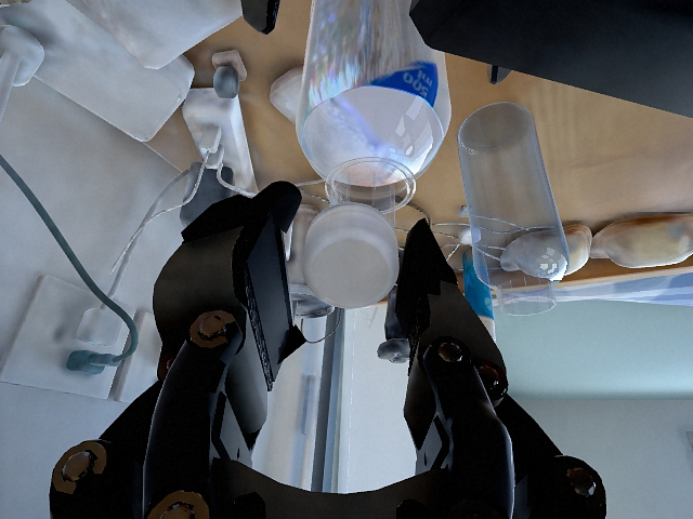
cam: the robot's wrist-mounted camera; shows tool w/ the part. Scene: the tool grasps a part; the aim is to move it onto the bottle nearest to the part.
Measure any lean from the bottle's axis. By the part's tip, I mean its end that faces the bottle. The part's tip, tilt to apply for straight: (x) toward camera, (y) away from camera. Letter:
x
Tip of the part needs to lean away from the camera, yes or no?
No
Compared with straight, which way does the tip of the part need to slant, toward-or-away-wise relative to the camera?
Toward the camera
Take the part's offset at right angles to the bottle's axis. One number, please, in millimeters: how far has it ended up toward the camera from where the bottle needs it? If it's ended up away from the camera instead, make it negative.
+6 mm
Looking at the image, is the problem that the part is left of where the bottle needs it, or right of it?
It's left of it.
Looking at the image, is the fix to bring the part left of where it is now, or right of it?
The fix is to bring it right.
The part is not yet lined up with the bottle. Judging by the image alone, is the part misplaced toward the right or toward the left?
Toward the left
